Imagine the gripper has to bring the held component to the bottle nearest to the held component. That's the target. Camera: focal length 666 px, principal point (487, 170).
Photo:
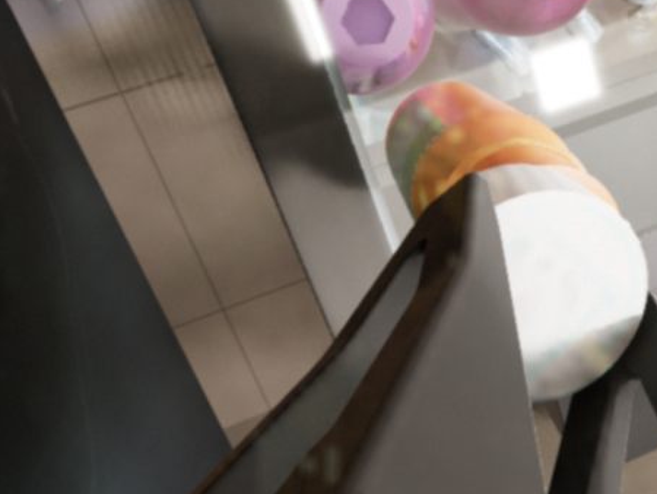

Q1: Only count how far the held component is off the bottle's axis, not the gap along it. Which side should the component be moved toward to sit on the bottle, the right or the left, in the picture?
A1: right
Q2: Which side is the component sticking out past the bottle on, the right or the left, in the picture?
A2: left
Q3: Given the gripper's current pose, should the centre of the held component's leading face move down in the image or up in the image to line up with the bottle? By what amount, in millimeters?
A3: 3 mm down
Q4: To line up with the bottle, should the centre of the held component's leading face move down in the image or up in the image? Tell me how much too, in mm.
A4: 3 mm down
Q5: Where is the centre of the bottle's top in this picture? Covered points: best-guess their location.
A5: (544, 247)
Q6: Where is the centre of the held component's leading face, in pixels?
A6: (510, 261)
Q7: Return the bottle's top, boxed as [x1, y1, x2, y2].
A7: [461, 164, 623, 324]
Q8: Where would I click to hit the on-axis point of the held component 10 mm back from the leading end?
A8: (526, 281)
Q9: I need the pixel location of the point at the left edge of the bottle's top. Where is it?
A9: (460, 255)
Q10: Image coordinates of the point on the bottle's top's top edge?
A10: (546, 164)
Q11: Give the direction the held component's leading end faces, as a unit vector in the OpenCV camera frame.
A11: [-0.26, -0.25, 0.93]
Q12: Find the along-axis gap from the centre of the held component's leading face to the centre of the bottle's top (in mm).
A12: 13
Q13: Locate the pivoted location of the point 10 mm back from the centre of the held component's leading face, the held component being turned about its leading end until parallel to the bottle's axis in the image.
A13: (525, 281)
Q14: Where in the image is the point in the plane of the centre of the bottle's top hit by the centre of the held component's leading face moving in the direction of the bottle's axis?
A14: (493, 239)
